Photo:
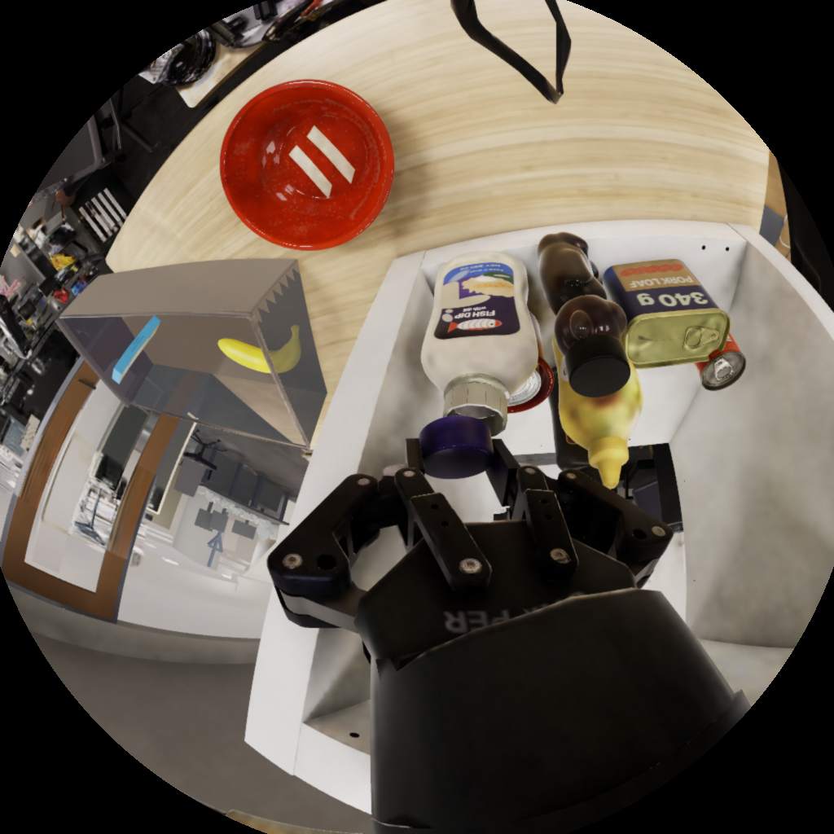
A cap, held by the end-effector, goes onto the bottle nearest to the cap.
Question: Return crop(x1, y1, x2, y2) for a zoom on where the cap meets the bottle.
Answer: crop(350, 320, 510, 480)
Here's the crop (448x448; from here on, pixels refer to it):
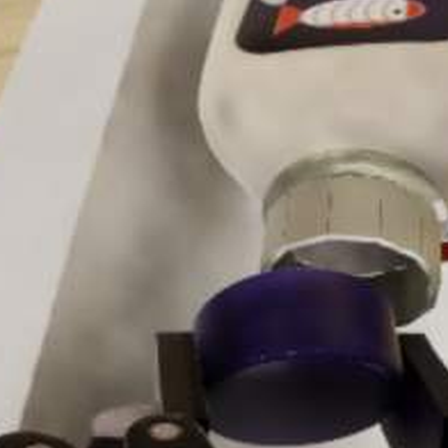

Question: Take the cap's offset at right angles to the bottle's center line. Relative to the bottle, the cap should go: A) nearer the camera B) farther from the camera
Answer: A

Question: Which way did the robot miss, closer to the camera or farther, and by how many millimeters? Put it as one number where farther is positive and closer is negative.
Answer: +4.3 mm

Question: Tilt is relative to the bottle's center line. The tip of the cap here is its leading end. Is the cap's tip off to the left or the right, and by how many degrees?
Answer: The left, 11°

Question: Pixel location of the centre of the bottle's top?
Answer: (349,288)

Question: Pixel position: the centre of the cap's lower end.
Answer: (291,326)

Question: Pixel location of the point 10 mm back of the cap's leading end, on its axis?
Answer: (296,370)

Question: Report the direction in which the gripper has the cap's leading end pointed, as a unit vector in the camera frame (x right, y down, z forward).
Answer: [-0.03, -0.83, 0.56]

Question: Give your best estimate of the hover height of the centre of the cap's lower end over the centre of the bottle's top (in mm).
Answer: 7.2

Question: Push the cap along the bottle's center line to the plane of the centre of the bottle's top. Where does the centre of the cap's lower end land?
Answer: (294,294)
